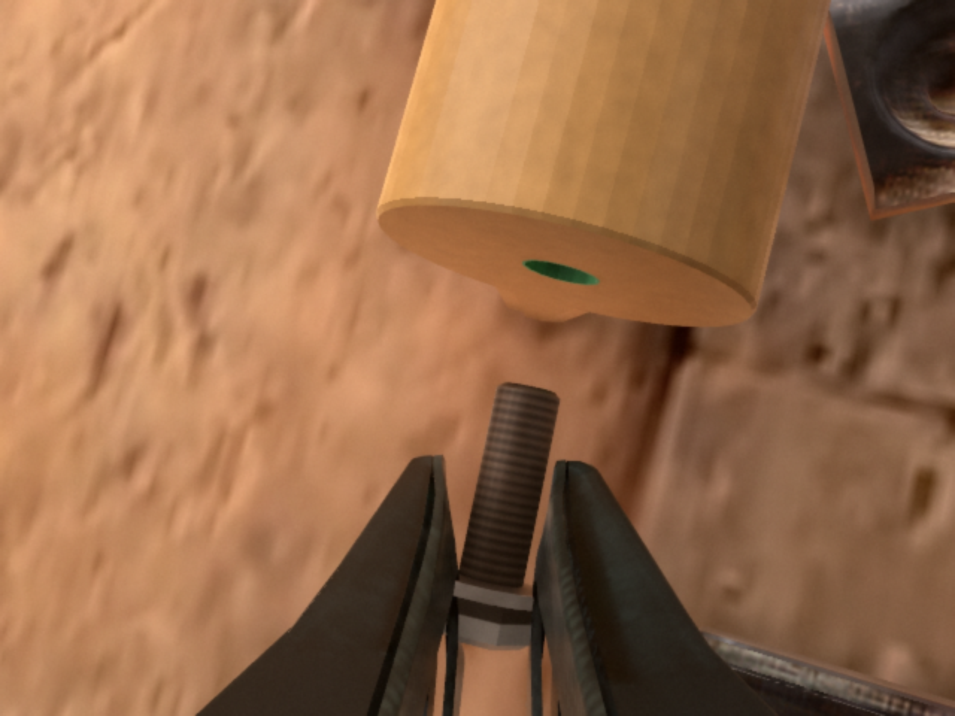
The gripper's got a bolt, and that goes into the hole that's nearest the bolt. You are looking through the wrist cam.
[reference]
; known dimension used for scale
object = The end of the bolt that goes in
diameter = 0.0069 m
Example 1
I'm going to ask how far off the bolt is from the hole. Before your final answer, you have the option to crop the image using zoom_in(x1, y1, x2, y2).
zoom_in(270, 166, 820, 716)
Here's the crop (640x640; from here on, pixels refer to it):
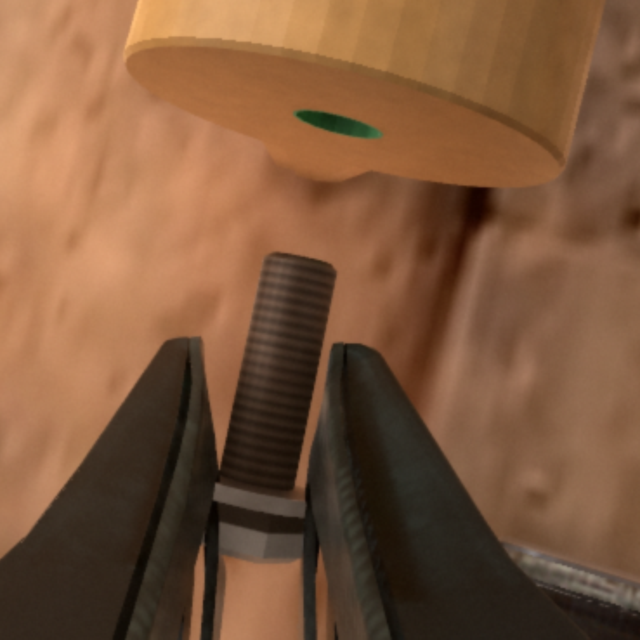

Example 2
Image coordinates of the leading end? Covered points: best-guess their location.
[301, 258]

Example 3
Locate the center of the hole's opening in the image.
[337, 124]

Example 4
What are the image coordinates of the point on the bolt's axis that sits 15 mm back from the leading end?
[267, 422]

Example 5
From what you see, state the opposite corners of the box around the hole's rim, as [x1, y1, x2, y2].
[297, 111, 379, 137]

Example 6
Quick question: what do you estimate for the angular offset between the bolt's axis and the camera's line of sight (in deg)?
86

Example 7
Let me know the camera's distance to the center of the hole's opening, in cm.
10.7 cm

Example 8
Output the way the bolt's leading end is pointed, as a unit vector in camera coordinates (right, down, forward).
[0.20, -0.97, 0.10]

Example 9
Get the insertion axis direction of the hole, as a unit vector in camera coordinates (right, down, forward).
[0.26, -0.96, 0.10]

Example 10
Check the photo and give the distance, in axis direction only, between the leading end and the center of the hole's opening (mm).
13

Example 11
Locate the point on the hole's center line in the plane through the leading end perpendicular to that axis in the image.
[302, 260]

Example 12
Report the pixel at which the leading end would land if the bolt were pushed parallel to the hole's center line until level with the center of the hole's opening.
[337, 120]

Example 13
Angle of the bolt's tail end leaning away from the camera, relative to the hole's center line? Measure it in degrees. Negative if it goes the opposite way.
0

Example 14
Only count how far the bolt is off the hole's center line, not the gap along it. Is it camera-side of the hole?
Yes.

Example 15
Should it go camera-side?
No.

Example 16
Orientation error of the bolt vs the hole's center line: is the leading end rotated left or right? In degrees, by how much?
3 degrees left

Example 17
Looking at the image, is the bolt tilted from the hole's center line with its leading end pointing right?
No
